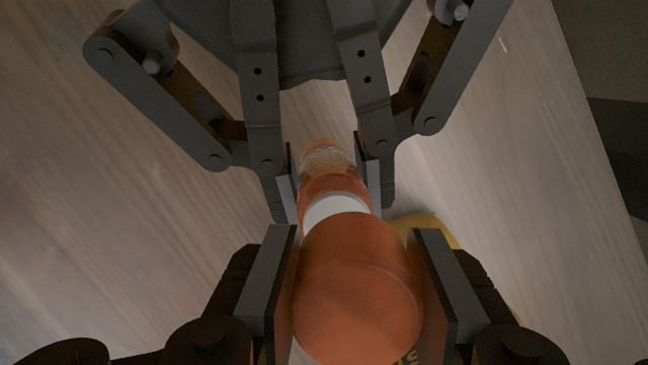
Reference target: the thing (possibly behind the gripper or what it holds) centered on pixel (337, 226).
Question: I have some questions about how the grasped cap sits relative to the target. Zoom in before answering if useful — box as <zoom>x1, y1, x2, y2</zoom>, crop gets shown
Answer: <zoom>200, 115, 450, 365</zoom>
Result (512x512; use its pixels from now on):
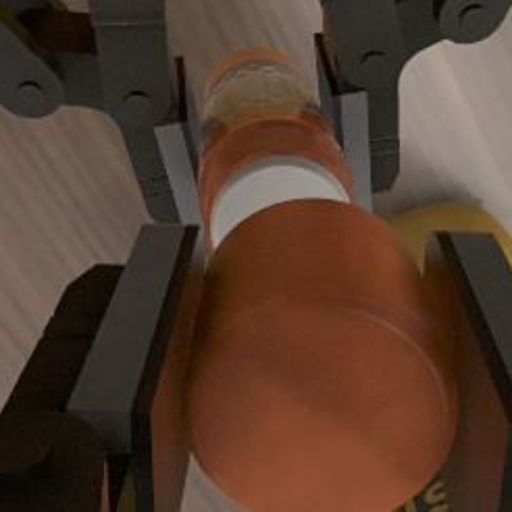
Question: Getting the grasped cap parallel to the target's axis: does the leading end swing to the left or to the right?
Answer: left
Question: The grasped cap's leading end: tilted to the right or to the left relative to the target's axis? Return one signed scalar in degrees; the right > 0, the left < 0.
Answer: 4.2
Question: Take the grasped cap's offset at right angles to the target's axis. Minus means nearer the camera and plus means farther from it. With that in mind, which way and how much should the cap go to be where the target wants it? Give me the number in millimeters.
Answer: +1 mm
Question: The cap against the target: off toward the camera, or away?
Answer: toward the camera
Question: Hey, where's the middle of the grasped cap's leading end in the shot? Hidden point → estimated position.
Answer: (312, 299)
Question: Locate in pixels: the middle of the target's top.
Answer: (281, 228)
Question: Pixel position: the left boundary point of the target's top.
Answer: (210, 242)
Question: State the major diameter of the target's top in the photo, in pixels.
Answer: 144 px
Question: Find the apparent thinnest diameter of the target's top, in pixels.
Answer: 132 px
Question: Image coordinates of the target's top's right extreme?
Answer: (353, 214)
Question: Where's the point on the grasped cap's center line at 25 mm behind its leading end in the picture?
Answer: (319, 423)
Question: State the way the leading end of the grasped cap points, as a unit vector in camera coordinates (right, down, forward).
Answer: [0.04, -0.29, 0.96]
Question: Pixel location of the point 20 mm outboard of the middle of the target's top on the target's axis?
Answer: (291, 282)
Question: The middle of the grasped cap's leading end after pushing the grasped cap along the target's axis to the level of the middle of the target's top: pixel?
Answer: (293, 218)
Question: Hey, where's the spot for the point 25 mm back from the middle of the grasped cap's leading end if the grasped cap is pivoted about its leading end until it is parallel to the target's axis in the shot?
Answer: (337, 415)
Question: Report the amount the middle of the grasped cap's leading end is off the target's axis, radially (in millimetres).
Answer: 3 mm
